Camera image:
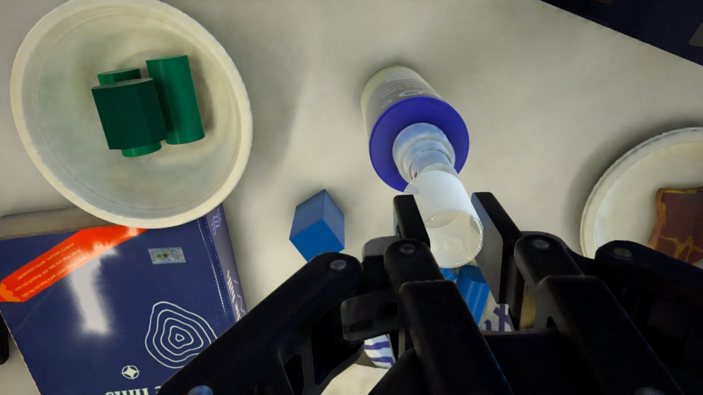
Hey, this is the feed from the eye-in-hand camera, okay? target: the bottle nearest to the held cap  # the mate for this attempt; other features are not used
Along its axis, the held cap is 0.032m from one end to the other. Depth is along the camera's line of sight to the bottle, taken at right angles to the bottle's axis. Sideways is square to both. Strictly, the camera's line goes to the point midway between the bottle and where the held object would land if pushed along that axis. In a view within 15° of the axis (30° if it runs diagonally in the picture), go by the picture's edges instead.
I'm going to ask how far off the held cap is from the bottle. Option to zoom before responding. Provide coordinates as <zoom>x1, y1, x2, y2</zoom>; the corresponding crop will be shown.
<zoom>380, 110, 510, 240</zoom>
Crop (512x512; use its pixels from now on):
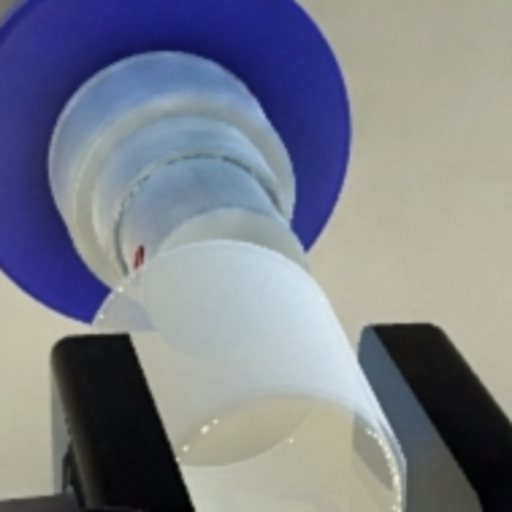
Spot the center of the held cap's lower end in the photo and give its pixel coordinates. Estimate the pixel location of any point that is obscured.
(211,359)
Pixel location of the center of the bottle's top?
(227,287)
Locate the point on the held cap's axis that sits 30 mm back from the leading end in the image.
(276,503)
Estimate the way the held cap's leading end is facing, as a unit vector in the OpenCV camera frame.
[-0.02, -0.39, 0.92]
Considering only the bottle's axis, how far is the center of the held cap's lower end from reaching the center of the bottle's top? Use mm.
16.1 mm
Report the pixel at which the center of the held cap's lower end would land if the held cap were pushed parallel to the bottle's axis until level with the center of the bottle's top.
(185,301)
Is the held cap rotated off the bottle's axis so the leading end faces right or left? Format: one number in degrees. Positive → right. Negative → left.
0
